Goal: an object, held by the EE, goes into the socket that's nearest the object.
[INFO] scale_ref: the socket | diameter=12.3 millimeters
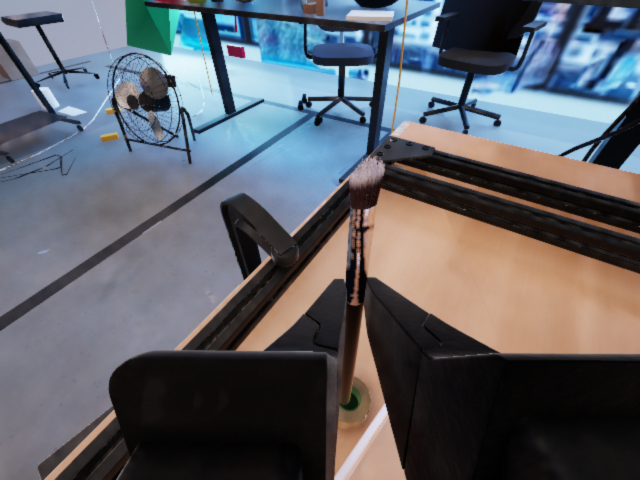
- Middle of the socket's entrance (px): (348, 397)
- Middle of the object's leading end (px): (343, 399)
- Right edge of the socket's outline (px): (359, 400)
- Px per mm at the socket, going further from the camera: 1.9
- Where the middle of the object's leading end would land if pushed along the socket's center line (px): (343, 400)

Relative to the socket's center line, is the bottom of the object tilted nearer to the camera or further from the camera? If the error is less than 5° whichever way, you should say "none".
Nearer

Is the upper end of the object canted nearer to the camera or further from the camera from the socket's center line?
Further

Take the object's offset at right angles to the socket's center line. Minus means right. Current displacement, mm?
2.6 mm

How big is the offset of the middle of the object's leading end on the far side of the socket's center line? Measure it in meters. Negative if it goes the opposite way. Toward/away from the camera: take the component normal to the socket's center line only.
-0.0020

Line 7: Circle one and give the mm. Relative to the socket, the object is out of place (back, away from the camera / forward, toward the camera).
Forward, toward the camera, 2.0 mm
